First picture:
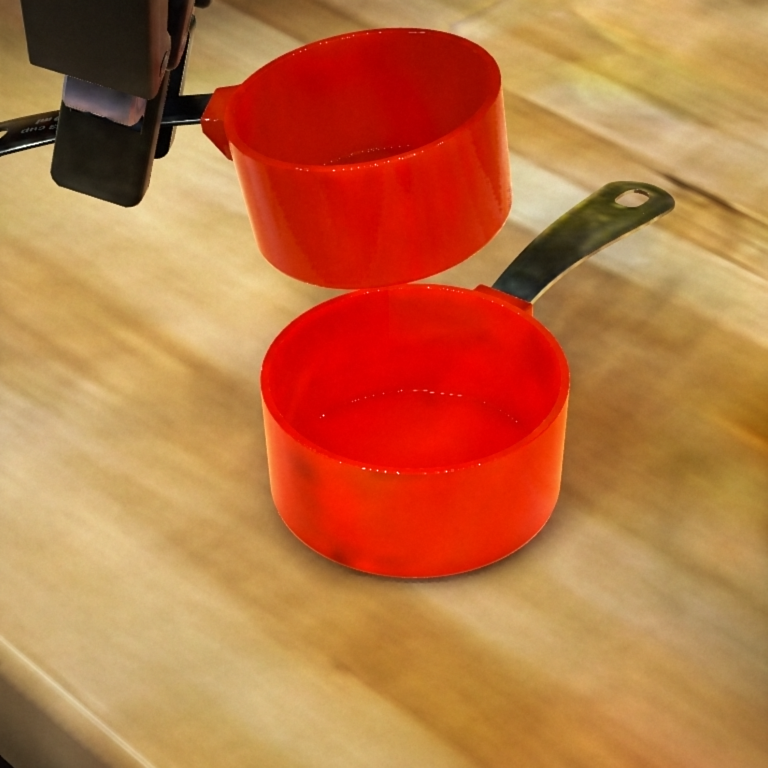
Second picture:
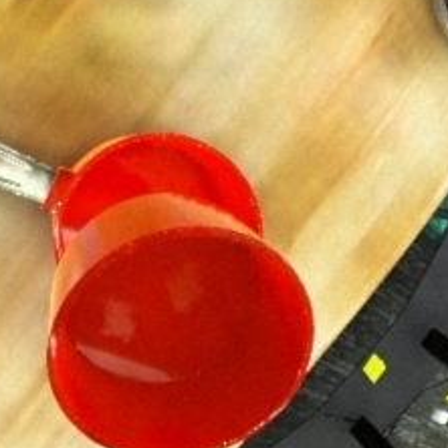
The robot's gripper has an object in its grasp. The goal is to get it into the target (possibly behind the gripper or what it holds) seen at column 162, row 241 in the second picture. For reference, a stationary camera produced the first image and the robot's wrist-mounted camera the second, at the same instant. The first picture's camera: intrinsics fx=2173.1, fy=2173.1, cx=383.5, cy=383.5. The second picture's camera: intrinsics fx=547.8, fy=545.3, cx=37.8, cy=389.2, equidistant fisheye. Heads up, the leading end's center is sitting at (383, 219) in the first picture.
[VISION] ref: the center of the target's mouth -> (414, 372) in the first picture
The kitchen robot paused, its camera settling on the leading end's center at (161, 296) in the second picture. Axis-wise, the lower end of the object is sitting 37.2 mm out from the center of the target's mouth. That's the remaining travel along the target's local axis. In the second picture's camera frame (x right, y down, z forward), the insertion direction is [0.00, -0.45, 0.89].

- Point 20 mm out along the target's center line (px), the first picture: (414, 304)
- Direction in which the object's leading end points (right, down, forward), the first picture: [0.16, 0.80, 0.58]
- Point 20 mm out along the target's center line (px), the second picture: (177, 253)
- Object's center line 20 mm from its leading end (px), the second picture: (176, 332)
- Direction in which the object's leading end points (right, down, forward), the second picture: [0.00, -0.58, 0.82]
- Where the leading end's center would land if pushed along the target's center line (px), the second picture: (137, 264)
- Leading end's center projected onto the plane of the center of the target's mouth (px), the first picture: (385, 348)

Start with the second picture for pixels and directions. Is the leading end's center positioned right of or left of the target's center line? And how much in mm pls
8 mm left

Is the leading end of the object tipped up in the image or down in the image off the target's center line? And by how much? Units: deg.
8.8° up

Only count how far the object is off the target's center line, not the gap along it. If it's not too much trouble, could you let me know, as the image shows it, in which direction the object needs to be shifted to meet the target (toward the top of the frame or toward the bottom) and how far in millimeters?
Toward the top of the frame, 9 mm

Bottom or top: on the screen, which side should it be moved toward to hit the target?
top

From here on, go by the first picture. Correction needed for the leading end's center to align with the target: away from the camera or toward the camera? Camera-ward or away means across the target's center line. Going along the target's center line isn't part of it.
Toward

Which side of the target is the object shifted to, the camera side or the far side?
The far side, 10 mm.
